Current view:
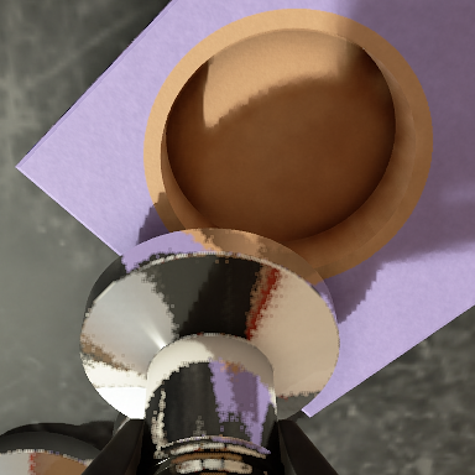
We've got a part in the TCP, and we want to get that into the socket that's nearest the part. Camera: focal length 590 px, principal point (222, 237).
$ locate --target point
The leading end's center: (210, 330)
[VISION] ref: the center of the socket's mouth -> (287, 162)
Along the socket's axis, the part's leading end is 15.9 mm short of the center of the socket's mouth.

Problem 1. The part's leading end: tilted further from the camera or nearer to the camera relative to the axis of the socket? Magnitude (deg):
Nearer, 9 degrees
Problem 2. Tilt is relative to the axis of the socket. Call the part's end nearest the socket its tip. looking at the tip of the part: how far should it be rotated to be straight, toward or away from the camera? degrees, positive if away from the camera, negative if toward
+9°
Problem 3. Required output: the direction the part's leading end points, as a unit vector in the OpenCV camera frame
[-0.02, -0.58, 0.82]
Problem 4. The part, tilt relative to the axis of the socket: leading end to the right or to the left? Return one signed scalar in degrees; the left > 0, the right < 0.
-1
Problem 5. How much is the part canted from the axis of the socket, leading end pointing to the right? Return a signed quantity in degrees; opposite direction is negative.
1
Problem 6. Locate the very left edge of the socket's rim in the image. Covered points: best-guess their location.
(161, 176)
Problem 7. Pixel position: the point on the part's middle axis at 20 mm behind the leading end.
(210, 401)
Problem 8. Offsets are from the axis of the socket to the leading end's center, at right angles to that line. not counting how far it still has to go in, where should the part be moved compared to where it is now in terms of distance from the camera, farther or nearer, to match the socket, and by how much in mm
nearer, 32.3 mm
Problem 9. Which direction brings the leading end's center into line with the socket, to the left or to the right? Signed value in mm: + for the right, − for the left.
21.5
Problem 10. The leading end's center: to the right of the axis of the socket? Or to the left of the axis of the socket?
Left
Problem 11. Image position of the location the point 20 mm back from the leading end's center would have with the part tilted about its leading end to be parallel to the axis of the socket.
(209, 390)
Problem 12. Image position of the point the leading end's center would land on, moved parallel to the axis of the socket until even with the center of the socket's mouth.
(210, 293)
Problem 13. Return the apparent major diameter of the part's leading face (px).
251 px
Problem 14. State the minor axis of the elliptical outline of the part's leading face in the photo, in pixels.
182 px
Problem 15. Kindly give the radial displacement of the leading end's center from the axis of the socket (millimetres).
38.8 mm
